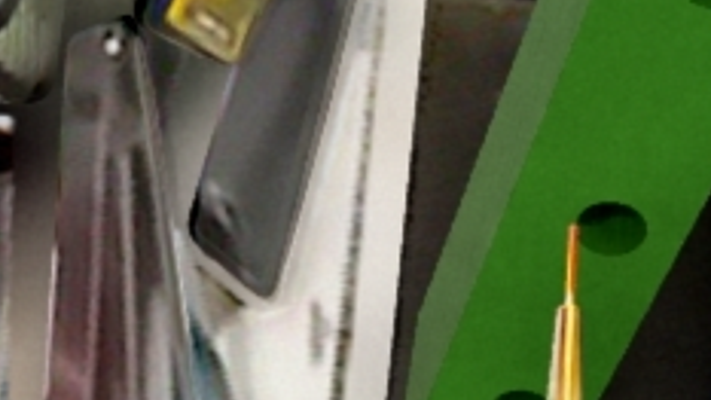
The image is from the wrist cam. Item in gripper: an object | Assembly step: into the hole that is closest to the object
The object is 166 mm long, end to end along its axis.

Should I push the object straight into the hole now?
No. Swing the object's rear end 14 degrees towards the camera, pivoting on its leading end. Shift the object 5.3 mm right and 10.5 mm away from the camera. Then slide it straight in.
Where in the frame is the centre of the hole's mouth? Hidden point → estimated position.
[610, 229]
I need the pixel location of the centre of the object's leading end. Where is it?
[573, 227]
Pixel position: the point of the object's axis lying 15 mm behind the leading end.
[569, 322]
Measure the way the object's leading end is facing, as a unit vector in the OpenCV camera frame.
[0.01, -0.87, 0.49]
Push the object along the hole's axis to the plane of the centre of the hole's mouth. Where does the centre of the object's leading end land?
[576, 172]
